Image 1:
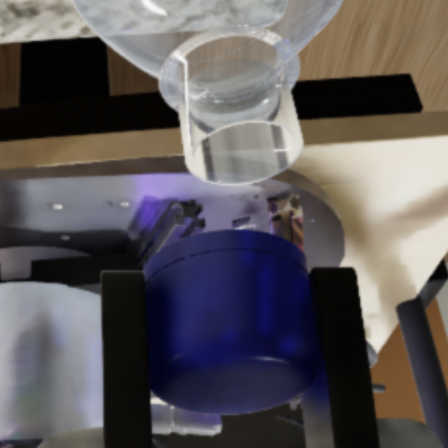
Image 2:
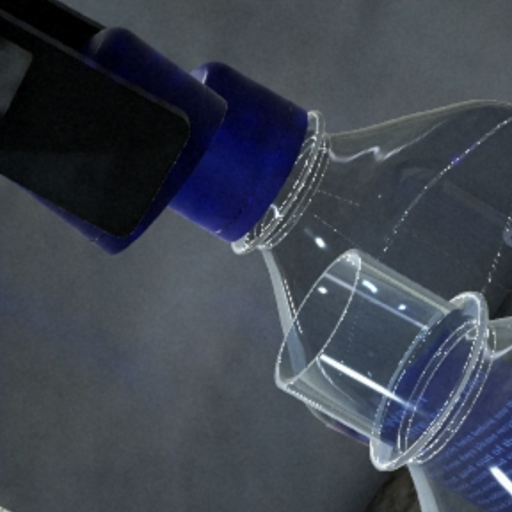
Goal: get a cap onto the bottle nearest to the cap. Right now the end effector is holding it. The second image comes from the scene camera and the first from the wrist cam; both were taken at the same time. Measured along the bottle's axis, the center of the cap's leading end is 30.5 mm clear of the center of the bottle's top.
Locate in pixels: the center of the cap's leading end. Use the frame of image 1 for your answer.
(225, 276)

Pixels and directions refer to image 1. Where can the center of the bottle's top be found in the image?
(244, 153)

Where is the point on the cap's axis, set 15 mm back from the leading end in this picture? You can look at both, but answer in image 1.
(232, 350)

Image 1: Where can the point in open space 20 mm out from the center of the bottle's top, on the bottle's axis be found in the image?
(260, 236)

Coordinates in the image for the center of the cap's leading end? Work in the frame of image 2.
(168, 178)

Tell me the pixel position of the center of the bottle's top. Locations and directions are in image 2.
(318, 318)

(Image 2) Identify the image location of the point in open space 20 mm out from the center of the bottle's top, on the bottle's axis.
(211, 257)

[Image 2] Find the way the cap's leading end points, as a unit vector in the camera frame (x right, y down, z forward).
[0.77, 0.59, 0.26]

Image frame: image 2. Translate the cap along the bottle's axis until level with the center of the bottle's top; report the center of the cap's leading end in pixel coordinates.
(329, 271)

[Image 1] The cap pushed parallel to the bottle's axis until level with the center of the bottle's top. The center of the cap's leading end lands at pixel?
(203, 139)

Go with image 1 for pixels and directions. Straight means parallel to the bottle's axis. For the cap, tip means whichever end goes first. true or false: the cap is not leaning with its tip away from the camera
false

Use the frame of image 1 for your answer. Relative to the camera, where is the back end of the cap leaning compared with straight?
Toward the camera

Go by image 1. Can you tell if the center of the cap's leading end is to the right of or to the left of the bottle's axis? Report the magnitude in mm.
7.8 mm left

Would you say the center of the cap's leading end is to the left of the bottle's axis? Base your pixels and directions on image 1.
Yes

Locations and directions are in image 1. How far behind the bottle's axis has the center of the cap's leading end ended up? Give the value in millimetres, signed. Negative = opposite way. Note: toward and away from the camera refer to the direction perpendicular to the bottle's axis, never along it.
-7.6
